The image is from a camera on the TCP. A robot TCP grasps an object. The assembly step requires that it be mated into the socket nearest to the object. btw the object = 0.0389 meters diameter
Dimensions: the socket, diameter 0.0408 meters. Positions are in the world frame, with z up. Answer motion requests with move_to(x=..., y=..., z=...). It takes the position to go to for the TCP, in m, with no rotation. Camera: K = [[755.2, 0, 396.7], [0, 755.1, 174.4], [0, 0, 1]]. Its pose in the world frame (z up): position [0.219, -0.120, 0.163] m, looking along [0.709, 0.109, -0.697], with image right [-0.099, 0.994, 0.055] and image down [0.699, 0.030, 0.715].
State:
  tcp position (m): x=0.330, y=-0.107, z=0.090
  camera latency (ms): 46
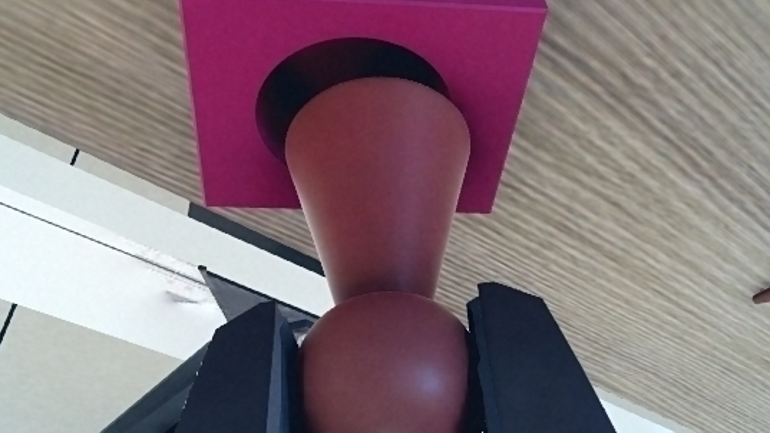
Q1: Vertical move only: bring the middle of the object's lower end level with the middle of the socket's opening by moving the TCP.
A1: move_to(x=0.330, y=-0.107, z=0.088)
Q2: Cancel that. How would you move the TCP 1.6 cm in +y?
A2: move_to(x=0.330, y=-0.091, z=0.090)
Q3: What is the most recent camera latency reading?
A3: 46 ms
